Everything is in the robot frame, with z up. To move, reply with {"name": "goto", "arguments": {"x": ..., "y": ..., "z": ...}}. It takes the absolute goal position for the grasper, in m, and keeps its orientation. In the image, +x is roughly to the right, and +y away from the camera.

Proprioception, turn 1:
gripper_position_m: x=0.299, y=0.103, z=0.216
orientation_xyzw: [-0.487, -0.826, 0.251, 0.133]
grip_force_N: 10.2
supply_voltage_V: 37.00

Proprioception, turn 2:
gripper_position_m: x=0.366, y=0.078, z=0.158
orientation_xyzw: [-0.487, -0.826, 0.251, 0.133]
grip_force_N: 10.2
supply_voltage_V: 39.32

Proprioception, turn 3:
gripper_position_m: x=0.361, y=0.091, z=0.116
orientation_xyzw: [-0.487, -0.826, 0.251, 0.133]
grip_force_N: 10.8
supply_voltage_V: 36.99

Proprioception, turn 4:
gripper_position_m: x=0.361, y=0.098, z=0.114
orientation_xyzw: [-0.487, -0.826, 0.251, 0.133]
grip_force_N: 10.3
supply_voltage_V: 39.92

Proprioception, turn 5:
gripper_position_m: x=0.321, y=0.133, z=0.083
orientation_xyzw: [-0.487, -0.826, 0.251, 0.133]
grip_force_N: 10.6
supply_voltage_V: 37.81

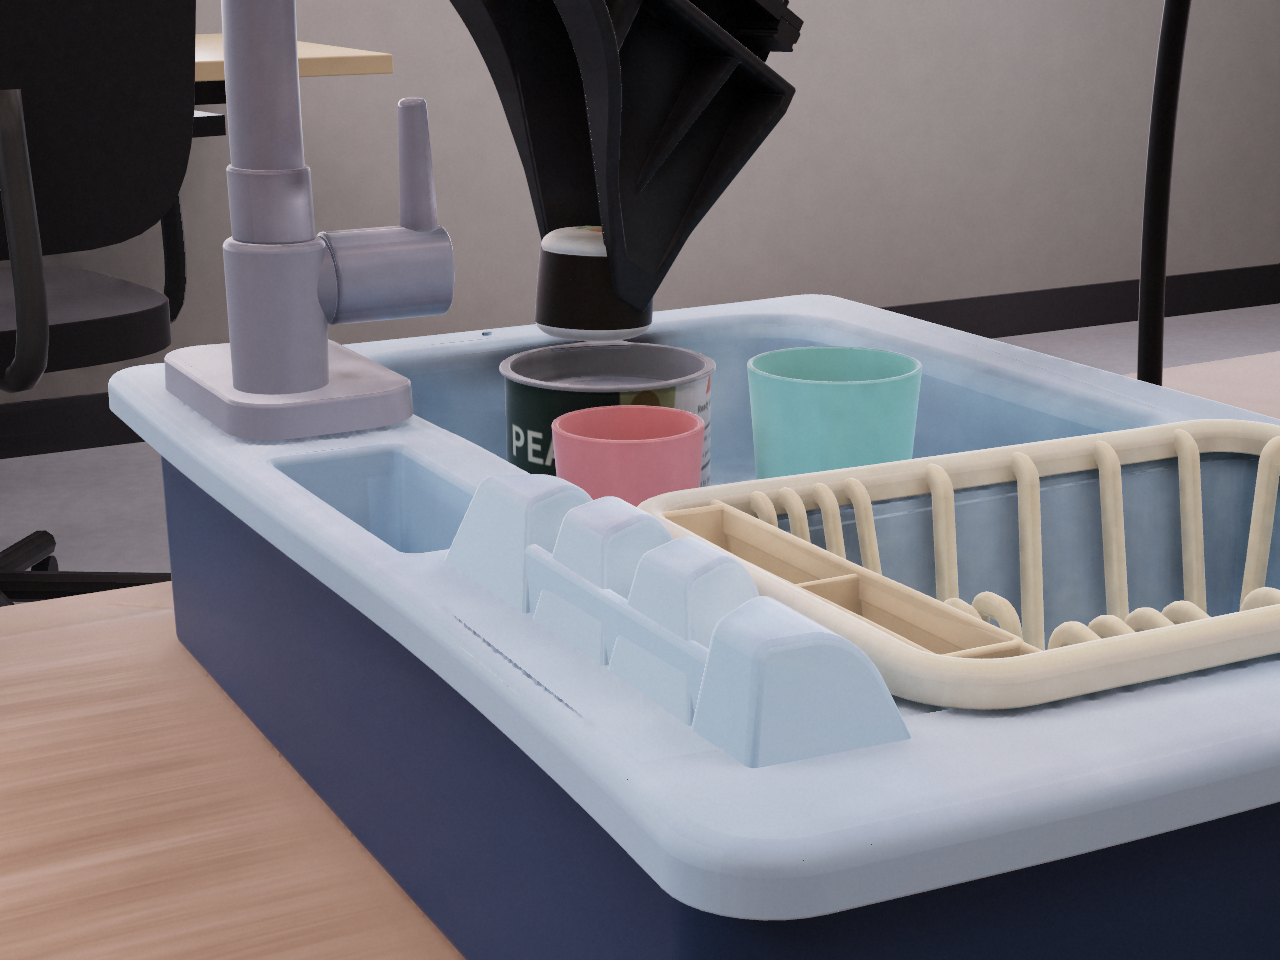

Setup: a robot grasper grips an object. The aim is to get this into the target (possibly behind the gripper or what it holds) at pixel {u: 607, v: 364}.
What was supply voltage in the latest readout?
37.81 V
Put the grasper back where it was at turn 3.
{"name": "goto", "arguments": {"x": 0.361, "y": 0.091, "z": 0.116}}
